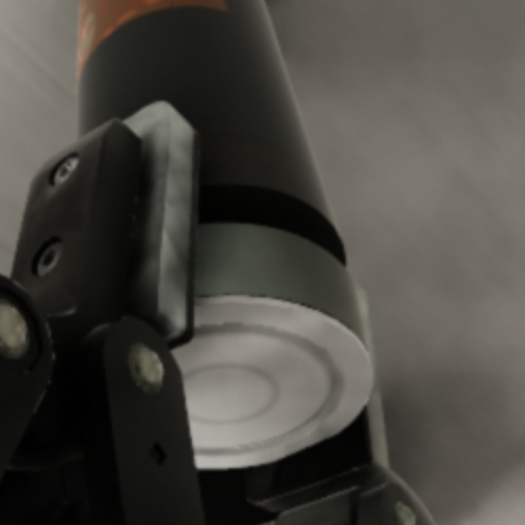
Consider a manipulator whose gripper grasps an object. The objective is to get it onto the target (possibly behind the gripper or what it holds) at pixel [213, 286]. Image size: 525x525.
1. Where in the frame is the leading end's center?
[219, 321]

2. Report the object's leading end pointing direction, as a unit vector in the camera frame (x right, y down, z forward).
[-0.12, -0.62, 0.77]

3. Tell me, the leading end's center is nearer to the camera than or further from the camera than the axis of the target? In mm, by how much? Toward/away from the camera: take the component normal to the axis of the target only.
further, 0.2 mm

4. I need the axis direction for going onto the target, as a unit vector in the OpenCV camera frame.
[-0.21, -0.60, 0.77]

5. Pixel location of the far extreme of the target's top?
[228, 366]

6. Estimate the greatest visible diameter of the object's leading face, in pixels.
281 px

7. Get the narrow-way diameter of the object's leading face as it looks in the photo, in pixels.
175 px

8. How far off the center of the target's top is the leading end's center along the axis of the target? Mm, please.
6.7 mm

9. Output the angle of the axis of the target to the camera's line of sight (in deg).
48.4°

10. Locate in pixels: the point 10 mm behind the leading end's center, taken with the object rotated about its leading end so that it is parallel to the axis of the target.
[229, 377]

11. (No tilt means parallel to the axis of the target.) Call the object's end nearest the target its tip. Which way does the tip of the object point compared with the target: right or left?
Right

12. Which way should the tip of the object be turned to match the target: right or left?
Left

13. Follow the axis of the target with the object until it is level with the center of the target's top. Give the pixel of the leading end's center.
[213, 286]
